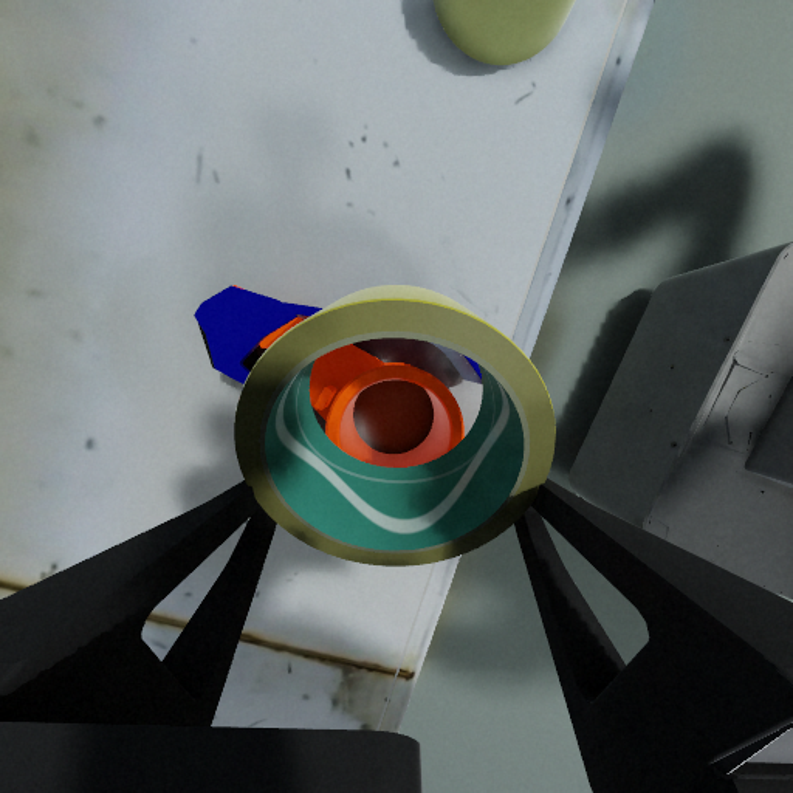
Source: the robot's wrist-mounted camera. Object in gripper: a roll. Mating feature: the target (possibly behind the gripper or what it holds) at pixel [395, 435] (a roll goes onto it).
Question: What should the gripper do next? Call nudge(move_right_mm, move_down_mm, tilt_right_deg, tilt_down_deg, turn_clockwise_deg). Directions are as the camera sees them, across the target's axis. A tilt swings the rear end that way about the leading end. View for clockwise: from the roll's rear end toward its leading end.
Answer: nudge(0.3, 22.6, 2, -18, 0)

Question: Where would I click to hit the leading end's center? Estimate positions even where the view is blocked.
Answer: (395, 398)

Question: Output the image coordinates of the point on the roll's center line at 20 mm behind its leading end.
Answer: (395, 421)

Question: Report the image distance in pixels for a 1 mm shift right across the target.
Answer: 1.9

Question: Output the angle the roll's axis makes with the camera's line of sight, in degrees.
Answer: 25

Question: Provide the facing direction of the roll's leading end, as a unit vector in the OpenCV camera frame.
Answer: [0.01, -0.42, 0.91]

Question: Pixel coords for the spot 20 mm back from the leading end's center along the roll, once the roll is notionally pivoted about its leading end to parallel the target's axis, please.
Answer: (397, 405)

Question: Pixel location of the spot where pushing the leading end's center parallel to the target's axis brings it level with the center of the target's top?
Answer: (394, 393)
